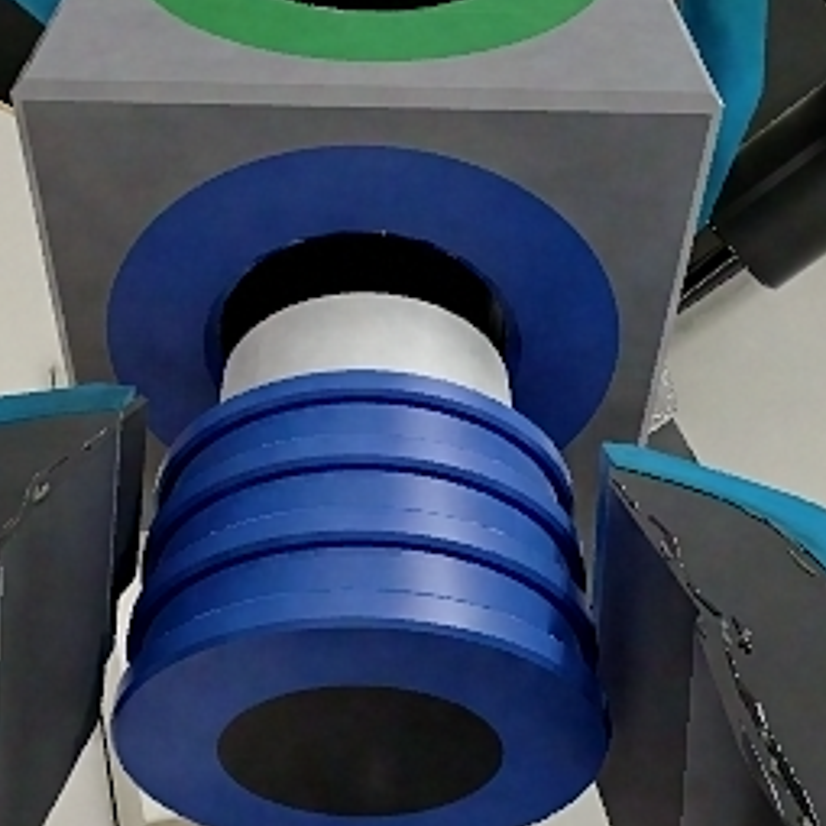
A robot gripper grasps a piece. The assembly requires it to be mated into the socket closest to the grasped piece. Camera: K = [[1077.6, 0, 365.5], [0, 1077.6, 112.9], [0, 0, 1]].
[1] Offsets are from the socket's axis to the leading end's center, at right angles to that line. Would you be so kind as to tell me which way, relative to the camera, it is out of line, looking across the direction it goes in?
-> Away from the camera
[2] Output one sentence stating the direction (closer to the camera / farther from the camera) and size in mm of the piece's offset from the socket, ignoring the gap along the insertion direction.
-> The piece is 2.6 mm farther from the camera.
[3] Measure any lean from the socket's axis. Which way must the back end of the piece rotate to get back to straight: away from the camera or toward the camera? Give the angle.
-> Toward the camera, 3°
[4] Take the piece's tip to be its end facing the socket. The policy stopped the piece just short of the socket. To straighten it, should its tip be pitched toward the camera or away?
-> Its tip should be pitched away from the camera.
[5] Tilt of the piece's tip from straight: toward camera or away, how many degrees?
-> Toward, 3°
